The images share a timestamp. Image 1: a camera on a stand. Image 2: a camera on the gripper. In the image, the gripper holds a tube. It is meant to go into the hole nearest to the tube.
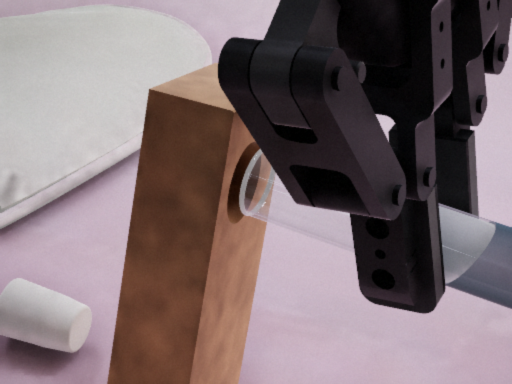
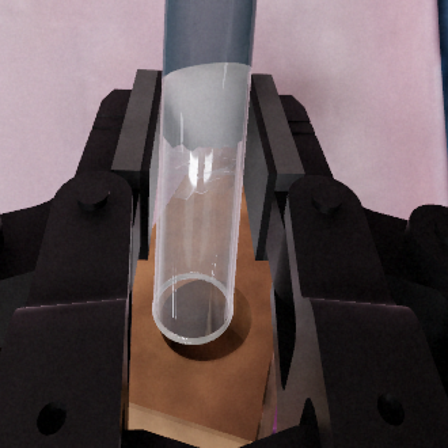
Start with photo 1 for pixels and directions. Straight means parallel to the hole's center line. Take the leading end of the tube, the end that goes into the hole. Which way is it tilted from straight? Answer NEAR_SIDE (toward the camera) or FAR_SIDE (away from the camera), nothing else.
FAR_SIDE
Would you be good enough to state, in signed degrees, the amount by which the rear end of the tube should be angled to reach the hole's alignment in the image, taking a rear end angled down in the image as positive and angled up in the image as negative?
-3.2°
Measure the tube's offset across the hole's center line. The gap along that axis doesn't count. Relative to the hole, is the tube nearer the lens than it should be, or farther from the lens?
Farther
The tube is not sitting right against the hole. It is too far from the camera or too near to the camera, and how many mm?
Too far from the camera, by 2.9 mm.
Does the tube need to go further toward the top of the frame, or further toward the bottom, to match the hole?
Further toward the bottom
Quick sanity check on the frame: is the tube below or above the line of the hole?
Above
